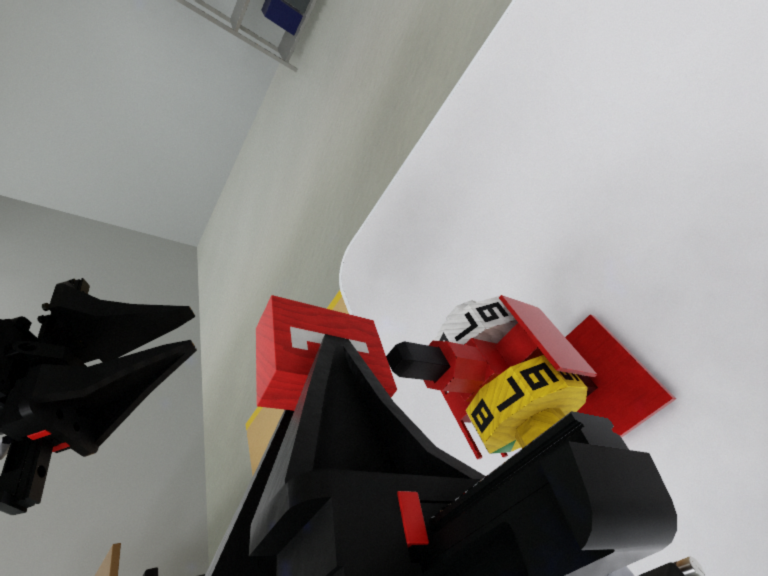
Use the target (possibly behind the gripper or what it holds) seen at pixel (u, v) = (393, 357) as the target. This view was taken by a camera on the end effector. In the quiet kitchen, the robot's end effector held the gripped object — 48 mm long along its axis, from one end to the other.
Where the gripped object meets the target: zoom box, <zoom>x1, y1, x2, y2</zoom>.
<zoom>290, 270, 450, 430</zoom>
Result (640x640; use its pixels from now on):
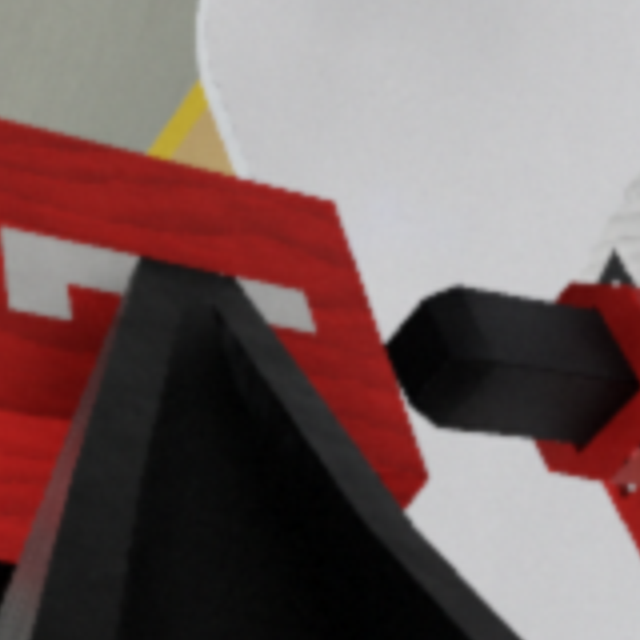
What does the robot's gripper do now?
Swing the gripped object's tail end 3° toward the bottom of the picture and 8° to the near side, pivoting on its leading end. Turn it 7° clockwise, as seen from its tail end. Shift the gripped object 5.2 mm toward the top of the picture and 2.1 mm to the far side. Then guide it straight on.
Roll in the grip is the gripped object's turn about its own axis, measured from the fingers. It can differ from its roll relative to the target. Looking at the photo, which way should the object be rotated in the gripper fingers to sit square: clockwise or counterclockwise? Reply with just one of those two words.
clockwise
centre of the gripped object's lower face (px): (337, 387)
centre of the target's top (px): (415, 350)
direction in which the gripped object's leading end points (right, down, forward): [0.84, 0.25, 0.48]
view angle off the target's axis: 50°
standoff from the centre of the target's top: 12.1 mm
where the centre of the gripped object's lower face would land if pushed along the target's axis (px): (421, 397)
